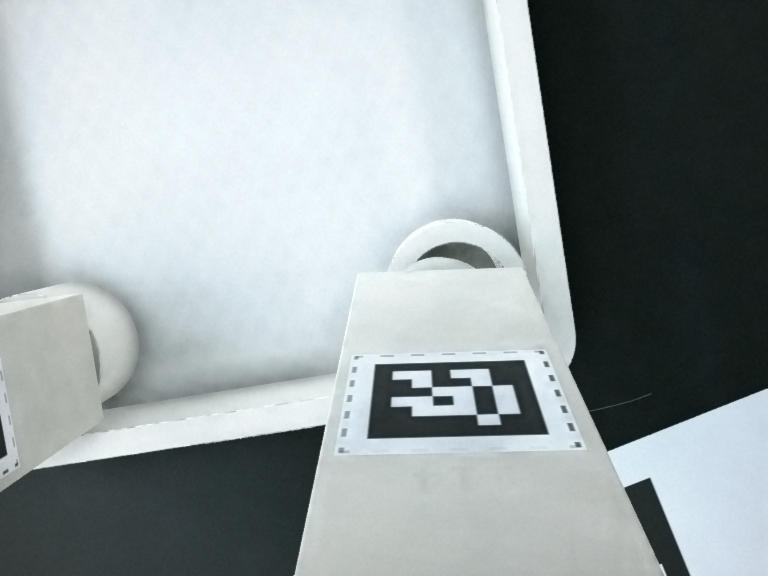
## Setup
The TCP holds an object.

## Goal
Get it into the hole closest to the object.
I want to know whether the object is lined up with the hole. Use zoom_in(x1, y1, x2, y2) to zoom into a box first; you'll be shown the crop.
zoom_in(240, 140, 600, 500)
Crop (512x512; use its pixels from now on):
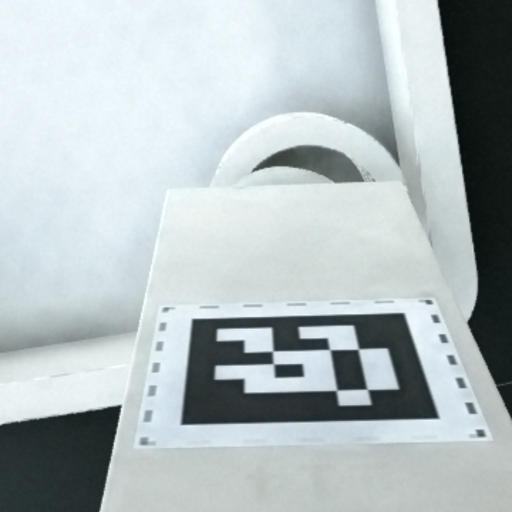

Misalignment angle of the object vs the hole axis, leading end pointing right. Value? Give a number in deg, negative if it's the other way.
-0.7

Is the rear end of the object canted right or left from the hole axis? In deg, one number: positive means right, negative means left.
+0.7

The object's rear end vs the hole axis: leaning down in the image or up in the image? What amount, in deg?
12.2° down

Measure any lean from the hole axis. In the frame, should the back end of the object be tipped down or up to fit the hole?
up
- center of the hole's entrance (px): [307, 223]
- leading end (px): [280, 227]
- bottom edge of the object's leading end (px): [279, 287]
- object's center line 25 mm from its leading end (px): [286, 290]
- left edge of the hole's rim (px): [230, 222]
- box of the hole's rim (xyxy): [231, 146, 384, 299]
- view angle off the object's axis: 19.6°
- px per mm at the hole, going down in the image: 6.3
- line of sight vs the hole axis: 7.6°
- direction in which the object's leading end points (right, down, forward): [0.03, -0.32, 0.95]
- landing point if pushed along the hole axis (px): [279, 223]
